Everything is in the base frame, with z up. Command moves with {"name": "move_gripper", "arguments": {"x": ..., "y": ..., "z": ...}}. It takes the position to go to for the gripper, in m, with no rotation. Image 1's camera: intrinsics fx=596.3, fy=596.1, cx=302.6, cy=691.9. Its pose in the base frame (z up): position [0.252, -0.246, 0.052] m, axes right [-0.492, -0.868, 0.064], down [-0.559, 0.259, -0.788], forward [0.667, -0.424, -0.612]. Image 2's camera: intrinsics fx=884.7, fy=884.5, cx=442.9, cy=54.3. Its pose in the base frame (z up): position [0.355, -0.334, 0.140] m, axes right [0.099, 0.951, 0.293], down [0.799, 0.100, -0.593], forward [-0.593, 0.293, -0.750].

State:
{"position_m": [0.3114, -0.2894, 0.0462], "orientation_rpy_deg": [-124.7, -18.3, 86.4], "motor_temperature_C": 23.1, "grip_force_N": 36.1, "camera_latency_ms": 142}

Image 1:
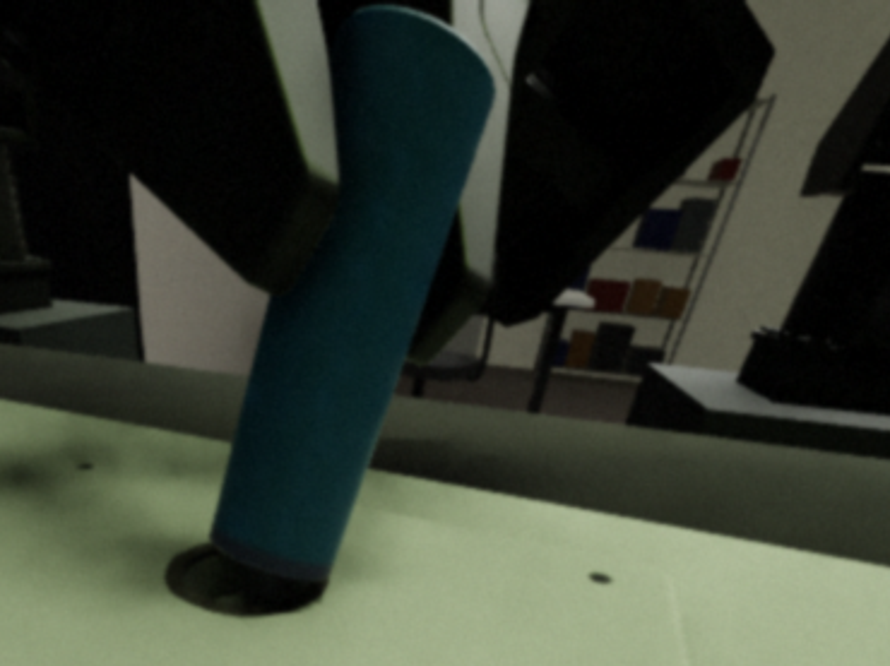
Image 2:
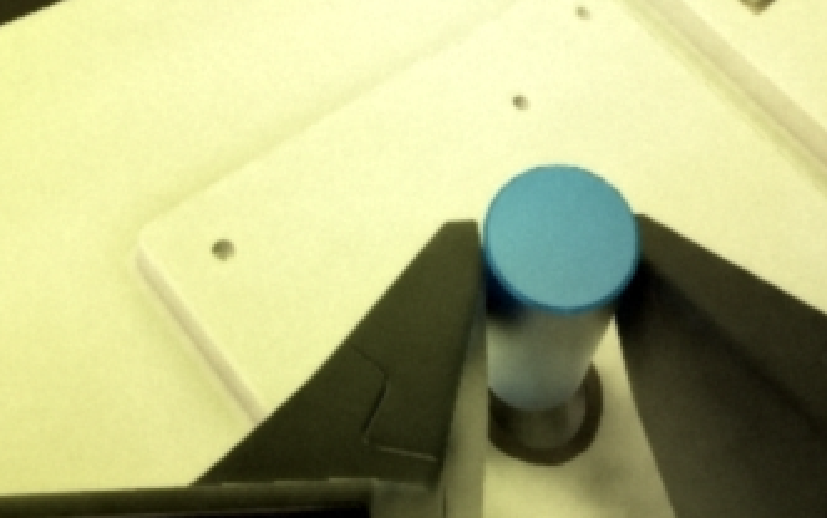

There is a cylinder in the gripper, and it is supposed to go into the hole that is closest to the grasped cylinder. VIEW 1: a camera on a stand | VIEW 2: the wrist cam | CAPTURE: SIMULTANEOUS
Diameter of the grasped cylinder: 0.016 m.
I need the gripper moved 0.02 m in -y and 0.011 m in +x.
{"name": "move_gripper", "arguments": {"x": 0.3224, "y": -0.3094, "z": 0.0462}}
